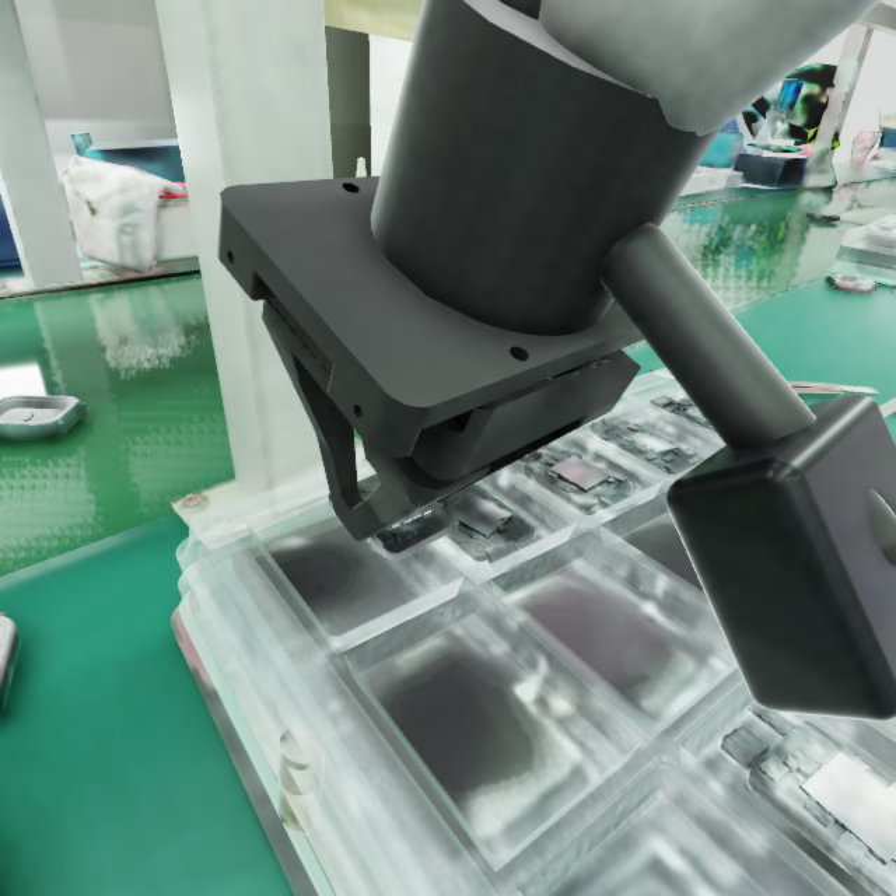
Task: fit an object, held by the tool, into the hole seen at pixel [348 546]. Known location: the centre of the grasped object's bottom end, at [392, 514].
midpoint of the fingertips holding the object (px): [386, 507]
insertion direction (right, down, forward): [-0.04, 0.87, 0.50]
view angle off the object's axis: 51°
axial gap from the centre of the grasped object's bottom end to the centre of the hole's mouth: 4 mm
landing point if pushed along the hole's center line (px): [392, 524]
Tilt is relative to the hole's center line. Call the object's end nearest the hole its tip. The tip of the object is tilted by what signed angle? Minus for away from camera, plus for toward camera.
-3°
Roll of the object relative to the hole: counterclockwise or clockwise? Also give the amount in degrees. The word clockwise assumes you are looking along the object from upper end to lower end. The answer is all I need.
counterclockwise, 6°
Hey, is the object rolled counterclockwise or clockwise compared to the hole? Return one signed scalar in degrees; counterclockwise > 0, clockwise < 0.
6
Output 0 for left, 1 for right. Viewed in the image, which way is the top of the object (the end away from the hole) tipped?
1
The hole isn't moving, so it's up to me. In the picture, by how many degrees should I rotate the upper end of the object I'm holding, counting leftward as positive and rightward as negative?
2°
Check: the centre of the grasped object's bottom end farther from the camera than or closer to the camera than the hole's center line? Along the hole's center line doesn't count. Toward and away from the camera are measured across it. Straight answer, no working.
farther
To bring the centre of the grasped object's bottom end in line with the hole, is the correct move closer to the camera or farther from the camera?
closer
